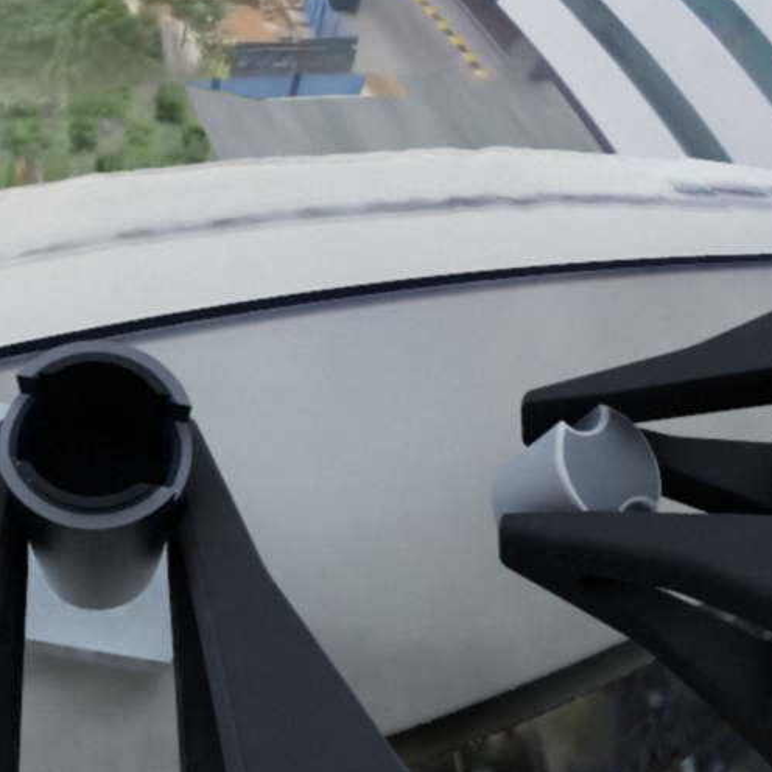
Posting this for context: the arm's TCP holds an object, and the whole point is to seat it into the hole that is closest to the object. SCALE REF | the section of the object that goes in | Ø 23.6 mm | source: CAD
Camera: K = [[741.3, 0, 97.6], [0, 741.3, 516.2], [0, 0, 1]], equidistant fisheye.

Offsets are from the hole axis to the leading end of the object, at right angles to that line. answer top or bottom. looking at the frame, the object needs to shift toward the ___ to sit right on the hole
top
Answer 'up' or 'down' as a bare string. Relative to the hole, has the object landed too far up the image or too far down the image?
down
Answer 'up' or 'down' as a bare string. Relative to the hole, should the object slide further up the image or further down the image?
up
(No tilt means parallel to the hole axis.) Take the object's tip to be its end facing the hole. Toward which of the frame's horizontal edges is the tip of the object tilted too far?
Toward the top edge
